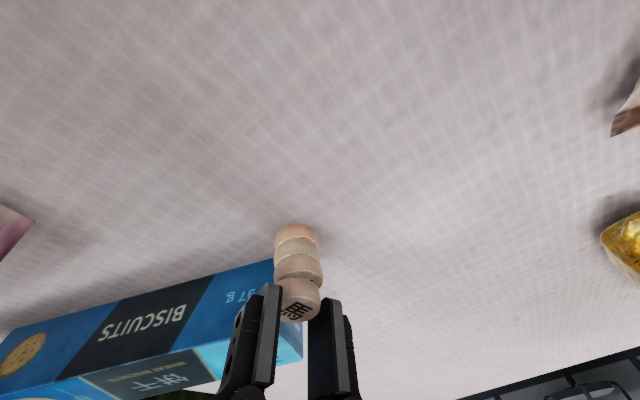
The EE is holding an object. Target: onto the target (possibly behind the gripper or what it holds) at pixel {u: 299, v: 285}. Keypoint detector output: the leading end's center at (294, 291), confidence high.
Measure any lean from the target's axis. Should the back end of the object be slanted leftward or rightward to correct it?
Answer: It should be slanted rightward.
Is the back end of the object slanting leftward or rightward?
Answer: It slants leftward.
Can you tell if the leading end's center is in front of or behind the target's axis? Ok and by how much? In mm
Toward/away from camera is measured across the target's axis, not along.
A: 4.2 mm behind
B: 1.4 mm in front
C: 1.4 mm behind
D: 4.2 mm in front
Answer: C
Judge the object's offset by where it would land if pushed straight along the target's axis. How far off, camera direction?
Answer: 1.4 mm too far from the camera.
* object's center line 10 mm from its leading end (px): (294, 310)
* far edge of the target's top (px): (299, 297)
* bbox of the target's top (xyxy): [274, 270, 323, 297]
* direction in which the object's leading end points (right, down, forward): [-0.06, -0.63, 0.78]
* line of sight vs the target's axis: 58.6°
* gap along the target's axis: 2.2 mm
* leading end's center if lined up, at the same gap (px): (299, 289)
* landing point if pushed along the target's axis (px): (294, 287)
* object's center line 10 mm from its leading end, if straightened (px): (295, 310)
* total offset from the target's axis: 2.7 mm
